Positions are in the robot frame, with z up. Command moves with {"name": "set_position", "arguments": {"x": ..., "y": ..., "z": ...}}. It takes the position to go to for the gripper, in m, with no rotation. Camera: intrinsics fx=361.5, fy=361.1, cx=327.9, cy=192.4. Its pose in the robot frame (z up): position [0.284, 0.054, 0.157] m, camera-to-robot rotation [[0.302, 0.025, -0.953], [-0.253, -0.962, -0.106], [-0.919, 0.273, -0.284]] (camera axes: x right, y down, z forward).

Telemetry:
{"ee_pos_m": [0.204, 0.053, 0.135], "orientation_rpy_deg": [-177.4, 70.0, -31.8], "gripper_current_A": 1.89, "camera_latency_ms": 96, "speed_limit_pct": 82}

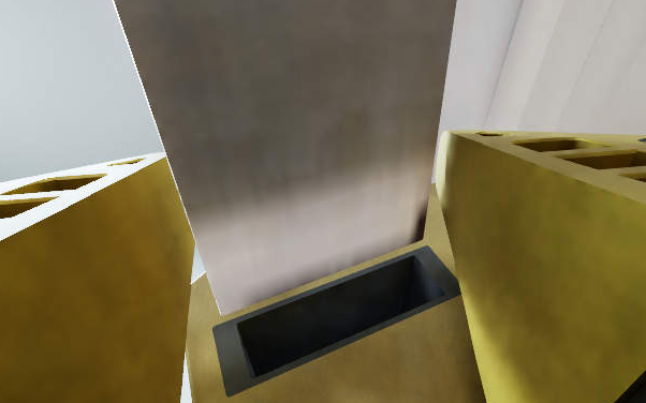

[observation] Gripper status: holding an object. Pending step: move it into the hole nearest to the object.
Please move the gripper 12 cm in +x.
{"name": "set_position", "arguments": {"x": 0.324, "y": 0.053, "z": 0.135}}
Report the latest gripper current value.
1.89 A
